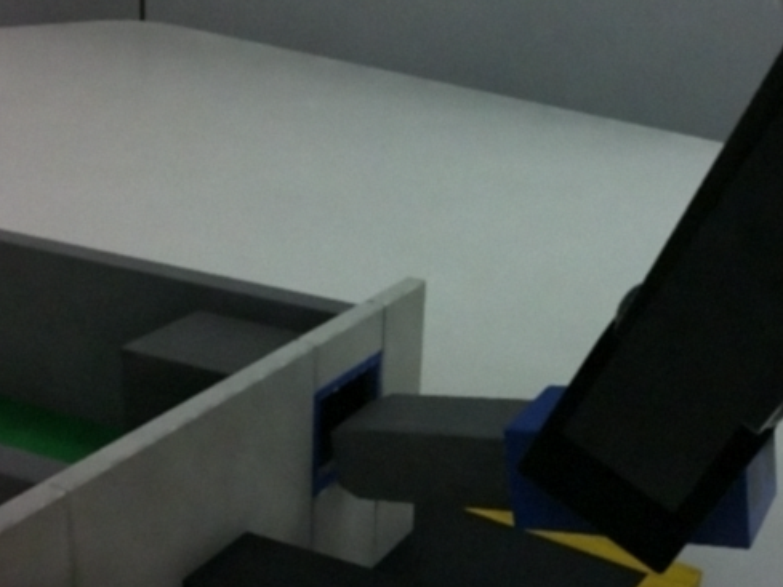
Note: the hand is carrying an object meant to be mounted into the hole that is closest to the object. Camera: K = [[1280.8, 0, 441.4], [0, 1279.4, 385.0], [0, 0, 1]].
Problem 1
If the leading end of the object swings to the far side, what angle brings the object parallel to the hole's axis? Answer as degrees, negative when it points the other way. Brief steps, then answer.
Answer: If it were straight, the object would be seen about 65° from end-on
It's seen about 60° from end-on
Its back end leans 65 - 60 = 5° to the near side, so its leading end points to the far side
=> -5
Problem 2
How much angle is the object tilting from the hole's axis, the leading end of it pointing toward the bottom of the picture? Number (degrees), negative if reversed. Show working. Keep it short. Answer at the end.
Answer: Leading end at (353, 443)
30 mm back along its center line: (589, 458)
If it were straight, that would be at (588, 503)
The difference has a component of 43.5 px toward the top of the picture
At about 8.97 px/mm, that's 43.5 / 8.97 = 4.8 mm
Its back end leans asin(4.8 / 30) = 9° that way, so its leading end points toward the bottom of the picture
=> +9
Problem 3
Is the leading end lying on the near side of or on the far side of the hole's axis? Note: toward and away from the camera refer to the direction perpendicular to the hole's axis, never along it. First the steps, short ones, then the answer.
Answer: Leading end at (353, 443), hole at (348, 422)
Gap along the axis ≈ 2.4 mm
Pushed straight in, it lands at (336, 439)
Its miss has a component of 7.4 px to the near side
Scale that way ≈ 3.54 px/mm
Offset = 7.4 / 3.54 = 2.1 mm
=> near side
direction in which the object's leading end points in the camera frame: [-0.90, -0.04, 0.43]
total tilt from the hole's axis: 11 deg
